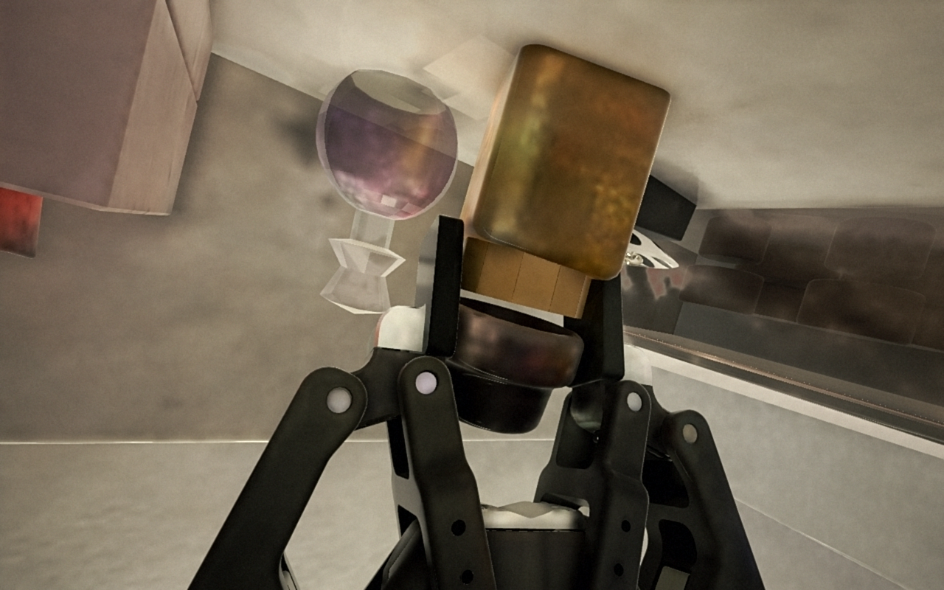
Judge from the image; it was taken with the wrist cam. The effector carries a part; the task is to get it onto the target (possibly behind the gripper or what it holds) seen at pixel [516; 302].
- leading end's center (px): (510, 314)
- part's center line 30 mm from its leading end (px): (482, 407)
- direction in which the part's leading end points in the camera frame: [0.28, -0.96, -0.08]
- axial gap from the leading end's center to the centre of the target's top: 3.9 mm
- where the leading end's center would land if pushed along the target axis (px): (513, 301)
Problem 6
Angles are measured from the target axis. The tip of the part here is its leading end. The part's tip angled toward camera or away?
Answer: toward
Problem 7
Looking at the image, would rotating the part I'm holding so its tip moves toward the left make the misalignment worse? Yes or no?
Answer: No
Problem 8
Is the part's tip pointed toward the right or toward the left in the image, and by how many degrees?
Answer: Toward the right, 2.2°
